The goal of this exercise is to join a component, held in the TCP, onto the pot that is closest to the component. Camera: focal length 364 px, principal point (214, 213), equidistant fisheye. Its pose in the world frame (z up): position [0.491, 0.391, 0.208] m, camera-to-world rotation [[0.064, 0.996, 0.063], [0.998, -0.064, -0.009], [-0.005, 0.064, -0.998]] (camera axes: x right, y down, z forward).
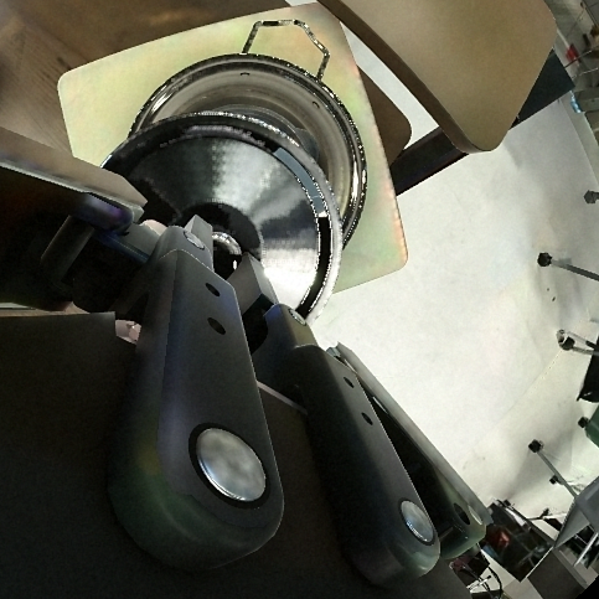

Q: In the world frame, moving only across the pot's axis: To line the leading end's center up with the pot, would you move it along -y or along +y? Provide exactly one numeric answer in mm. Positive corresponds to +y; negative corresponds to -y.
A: 16

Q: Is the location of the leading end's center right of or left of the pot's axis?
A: left

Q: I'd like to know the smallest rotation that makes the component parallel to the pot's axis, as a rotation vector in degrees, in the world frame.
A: [5, -4, 0]

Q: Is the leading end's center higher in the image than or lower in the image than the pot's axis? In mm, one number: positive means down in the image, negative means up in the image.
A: 28

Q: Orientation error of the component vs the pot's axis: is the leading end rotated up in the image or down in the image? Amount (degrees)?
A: up, 3.3°

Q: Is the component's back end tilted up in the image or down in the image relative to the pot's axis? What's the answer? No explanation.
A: down

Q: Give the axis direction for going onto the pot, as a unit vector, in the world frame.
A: [0.00, 0.00, -1.00]

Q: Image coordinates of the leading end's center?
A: (211, 251)

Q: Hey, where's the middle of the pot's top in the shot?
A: (247, 175)

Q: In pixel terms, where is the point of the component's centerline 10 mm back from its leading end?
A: (214, 258)

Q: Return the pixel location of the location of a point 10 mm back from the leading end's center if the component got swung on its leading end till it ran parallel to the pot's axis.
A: (211, 256)

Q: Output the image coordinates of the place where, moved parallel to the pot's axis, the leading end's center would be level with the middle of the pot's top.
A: (212, 246)
